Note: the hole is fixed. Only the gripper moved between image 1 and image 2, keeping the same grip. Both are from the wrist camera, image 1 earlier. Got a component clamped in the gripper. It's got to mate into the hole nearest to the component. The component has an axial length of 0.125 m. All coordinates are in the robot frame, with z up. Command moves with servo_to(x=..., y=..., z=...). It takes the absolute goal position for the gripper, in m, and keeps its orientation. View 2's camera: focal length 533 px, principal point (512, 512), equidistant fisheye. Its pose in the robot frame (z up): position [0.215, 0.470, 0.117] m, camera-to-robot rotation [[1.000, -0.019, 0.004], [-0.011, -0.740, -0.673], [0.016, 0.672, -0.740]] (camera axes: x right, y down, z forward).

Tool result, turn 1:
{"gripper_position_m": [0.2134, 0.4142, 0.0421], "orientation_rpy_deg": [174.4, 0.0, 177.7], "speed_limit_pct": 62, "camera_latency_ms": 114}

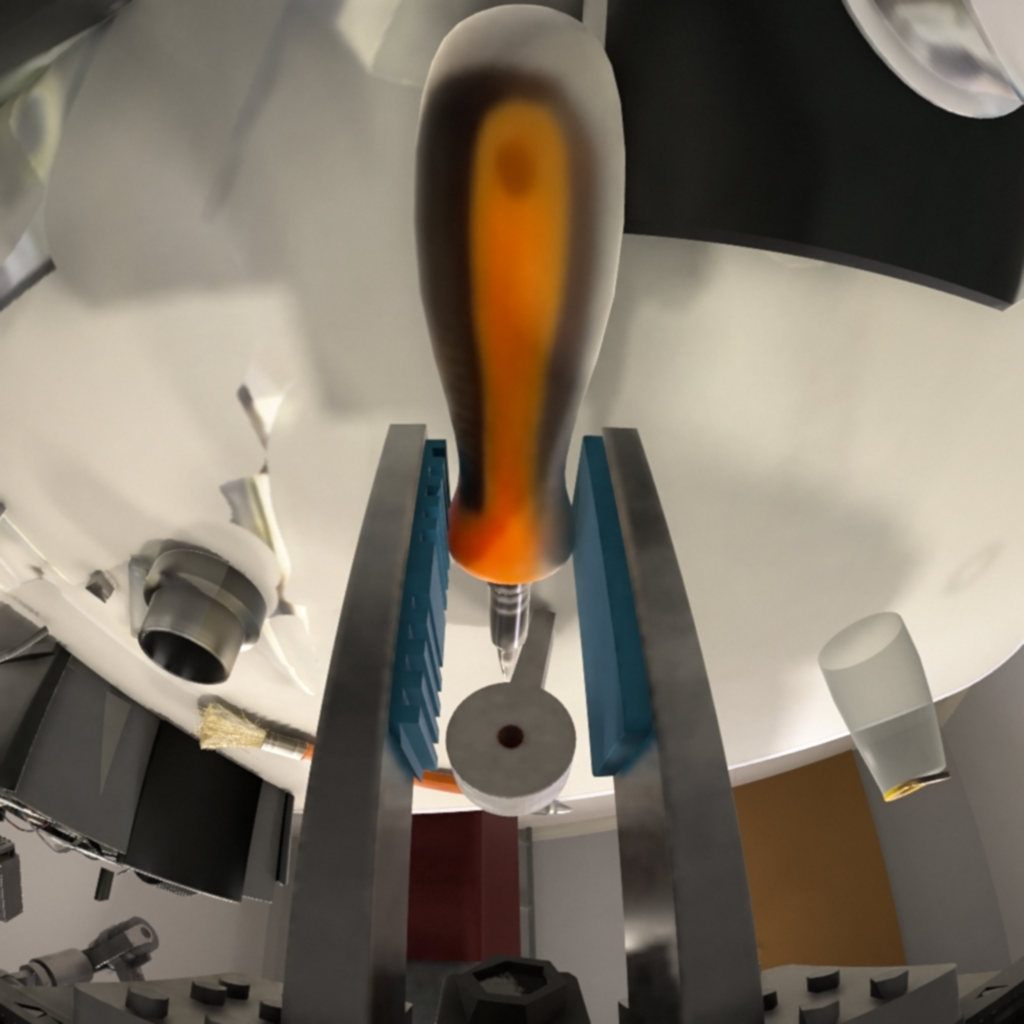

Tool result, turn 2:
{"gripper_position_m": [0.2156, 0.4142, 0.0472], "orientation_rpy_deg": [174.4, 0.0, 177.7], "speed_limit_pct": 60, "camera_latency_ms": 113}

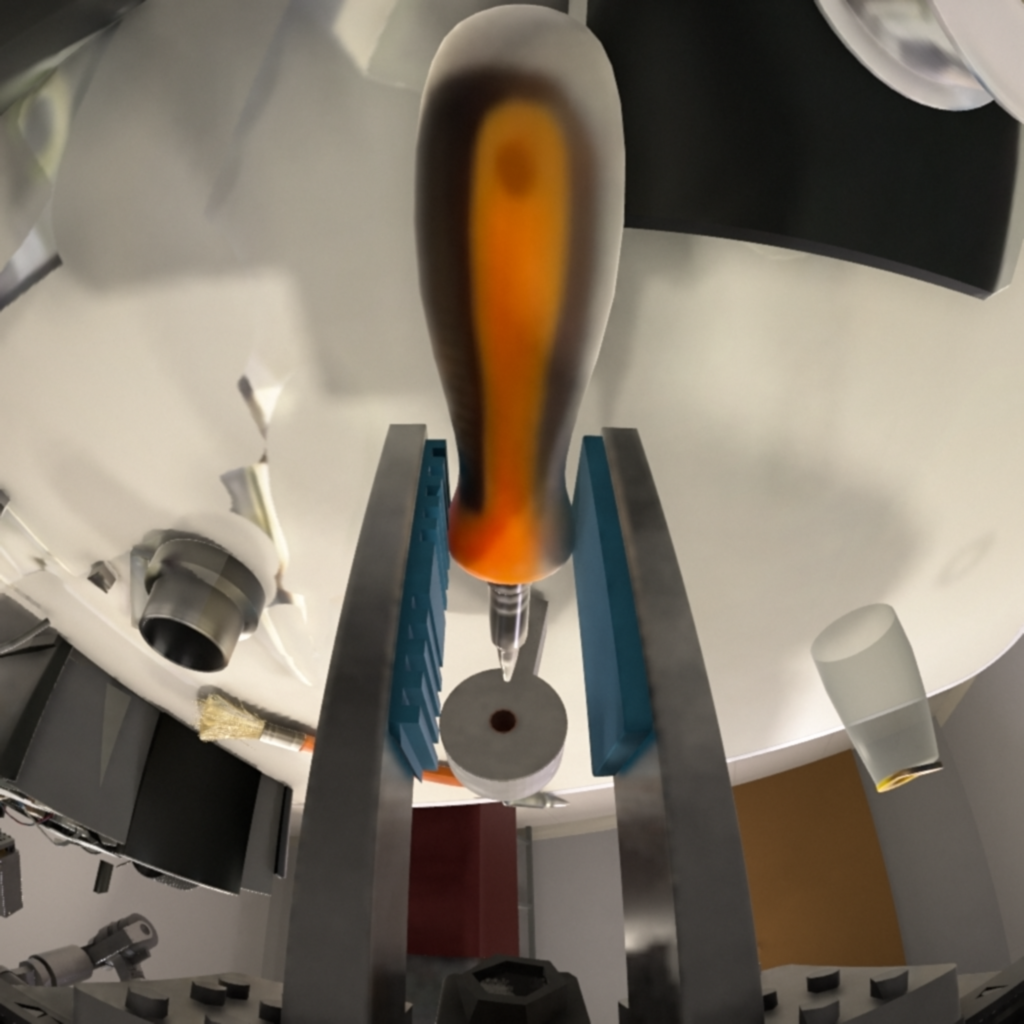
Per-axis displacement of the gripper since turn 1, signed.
[0.0022, 0.0000, 0.0051]
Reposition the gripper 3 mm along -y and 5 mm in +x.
servo_to(x=0.2206, y=0.4112, z=0.0472)
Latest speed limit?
60%
